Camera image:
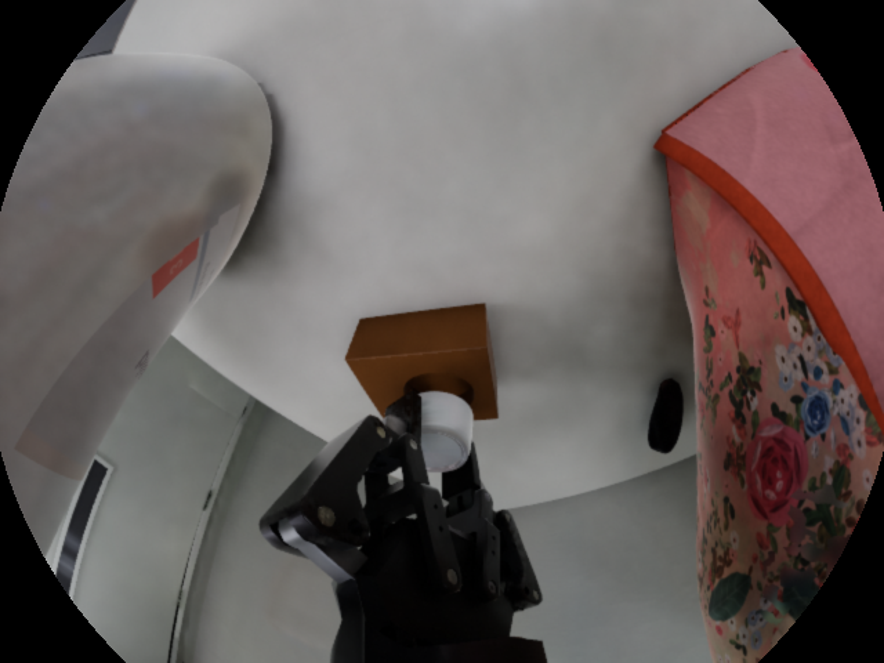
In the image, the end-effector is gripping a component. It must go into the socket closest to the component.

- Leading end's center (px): [436, 417]
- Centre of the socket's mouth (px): [439, 395]
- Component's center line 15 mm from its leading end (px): [434, 436]
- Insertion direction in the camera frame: [0.07, -0.69, 0.72]
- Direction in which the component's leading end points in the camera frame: [0.07, -0.53, 0.84]
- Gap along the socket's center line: 18 mm
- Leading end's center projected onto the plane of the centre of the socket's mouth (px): [439, 393]
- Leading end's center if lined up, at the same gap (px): [436, 419]
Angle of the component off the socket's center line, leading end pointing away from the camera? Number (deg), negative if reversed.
+11
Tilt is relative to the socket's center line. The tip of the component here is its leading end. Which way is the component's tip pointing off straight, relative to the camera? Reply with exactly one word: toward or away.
away
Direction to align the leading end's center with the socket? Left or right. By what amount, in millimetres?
0 mm
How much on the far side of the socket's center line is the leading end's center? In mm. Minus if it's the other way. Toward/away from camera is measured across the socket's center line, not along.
-2
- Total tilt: 11 degrees
